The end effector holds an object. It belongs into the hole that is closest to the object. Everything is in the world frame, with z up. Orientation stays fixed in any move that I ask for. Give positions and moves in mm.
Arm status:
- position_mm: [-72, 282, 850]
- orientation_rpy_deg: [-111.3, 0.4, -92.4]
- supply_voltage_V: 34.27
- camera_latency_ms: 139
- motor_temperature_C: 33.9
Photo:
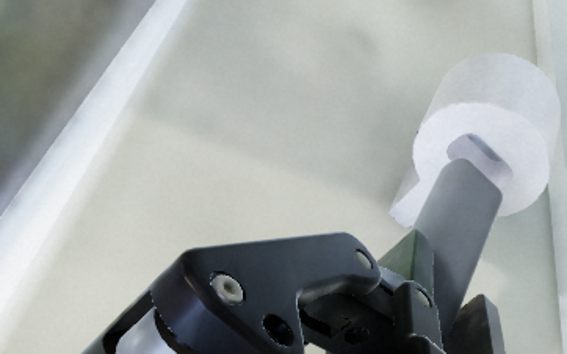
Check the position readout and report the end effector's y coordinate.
282
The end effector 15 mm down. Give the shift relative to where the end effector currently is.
[0, 0, -15]
